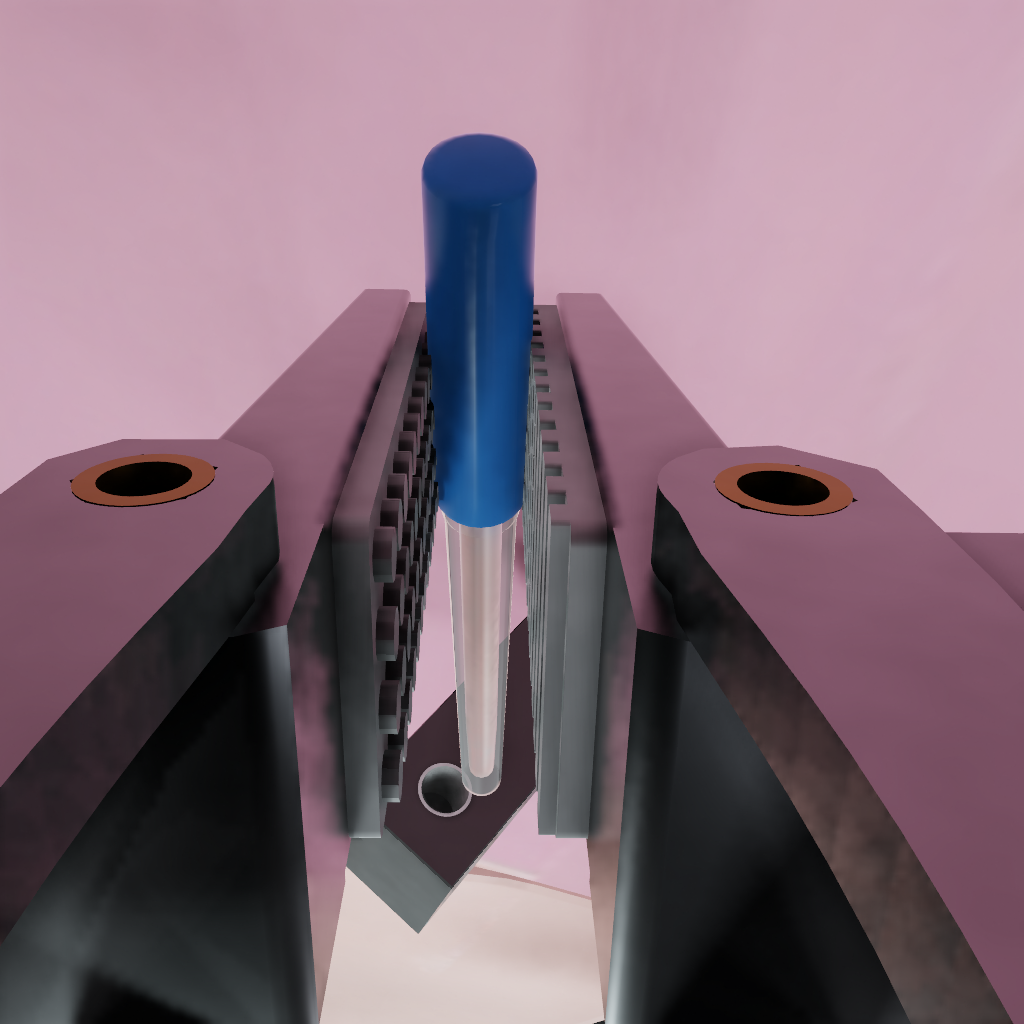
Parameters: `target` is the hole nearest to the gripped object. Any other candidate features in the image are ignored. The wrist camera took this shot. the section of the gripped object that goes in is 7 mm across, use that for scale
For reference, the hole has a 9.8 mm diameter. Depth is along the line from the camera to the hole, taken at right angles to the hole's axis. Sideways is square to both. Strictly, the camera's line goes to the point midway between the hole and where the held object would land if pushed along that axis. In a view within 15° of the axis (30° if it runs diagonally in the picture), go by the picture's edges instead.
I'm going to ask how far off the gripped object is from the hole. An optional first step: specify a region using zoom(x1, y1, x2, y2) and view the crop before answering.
zoom(340, 680, 620, 960)
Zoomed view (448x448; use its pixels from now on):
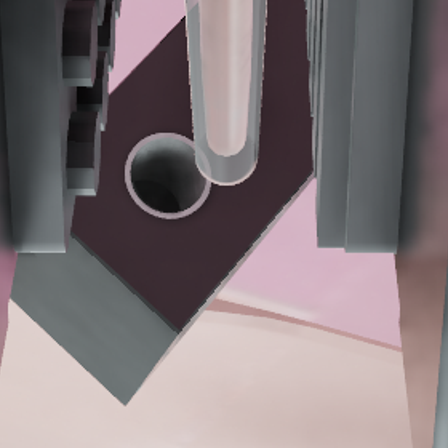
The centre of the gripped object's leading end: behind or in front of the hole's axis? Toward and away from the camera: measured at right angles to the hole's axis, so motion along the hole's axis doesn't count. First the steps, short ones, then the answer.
Leading end at (226, 158), hole at (168, 174)
Gap along the axis ≈ 32.1 mm
Pushed straight in, it lands at (168, 251)
Its miss has a component of 64.9 px toward the viewer
Scale that way ≈ 7.71 px/mm
Offset = 64.9 / 7.71 = 8.4 mm
So: in front
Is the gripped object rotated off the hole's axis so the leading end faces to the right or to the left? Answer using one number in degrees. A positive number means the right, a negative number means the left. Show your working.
Leading end at (226, 158)
30 mm back along its center line: (225, 40)
If it were straight, that would be at (298, 43)
The difference has a component of 64.1 px to the left
At about 10.74 px/mm, that's 64.1 / 10.74 = 6.0 mm
Its back end leans asin(6.0 / 30) = 12° that way, so its leading end points to the right
So: 12
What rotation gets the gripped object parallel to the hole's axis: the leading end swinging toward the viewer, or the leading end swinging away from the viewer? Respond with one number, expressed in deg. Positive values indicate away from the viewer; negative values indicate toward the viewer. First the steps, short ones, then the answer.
Leading end at (226, 158)
30 mm back along its center line: (225, 40)
If it were straight, that would be at (298, 43)
The difference has a component of 30.9 px toward the viewer
At about 9.56 px/mm, that's 30.9 / 9.56 = 3.2 mm
Its back end leans asin(3.2 / 30) = 6° that way, so its leading end points away from the viewer
So: -6
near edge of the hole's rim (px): (149, 207)
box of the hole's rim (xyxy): [130, 137, 206, 213]
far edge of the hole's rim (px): (187, 143)
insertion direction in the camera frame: [-0.25, 0.56, 0.79]
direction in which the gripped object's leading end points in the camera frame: [-0.02, 0.58, 0.81]
